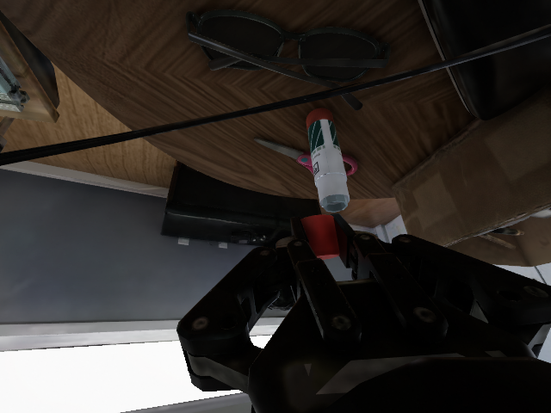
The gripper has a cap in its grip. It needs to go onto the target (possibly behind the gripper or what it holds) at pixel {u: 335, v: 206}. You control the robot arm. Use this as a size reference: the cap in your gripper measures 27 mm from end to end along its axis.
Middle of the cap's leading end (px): (315, 220)
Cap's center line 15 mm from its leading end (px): (318, 241)
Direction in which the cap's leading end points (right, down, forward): [-0.09, -0.93, 0.35]
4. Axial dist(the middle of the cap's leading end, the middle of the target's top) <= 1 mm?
No
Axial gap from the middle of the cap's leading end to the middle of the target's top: 15.8 mm
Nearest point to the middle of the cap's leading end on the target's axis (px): (339, 225)
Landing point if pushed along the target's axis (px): (313, 201)
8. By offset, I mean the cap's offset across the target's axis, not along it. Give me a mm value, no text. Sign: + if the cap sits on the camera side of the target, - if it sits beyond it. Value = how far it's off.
13.6
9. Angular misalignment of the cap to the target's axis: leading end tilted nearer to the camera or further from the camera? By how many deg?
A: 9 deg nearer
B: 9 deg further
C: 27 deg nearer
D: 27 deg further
A
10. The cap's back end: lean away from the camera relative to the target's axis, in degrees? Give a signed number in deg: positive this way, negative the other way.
9
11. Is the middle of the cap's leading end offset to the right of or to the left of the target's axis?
Left
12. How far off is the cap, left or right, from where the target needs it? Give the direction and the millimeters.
16.2 mm left
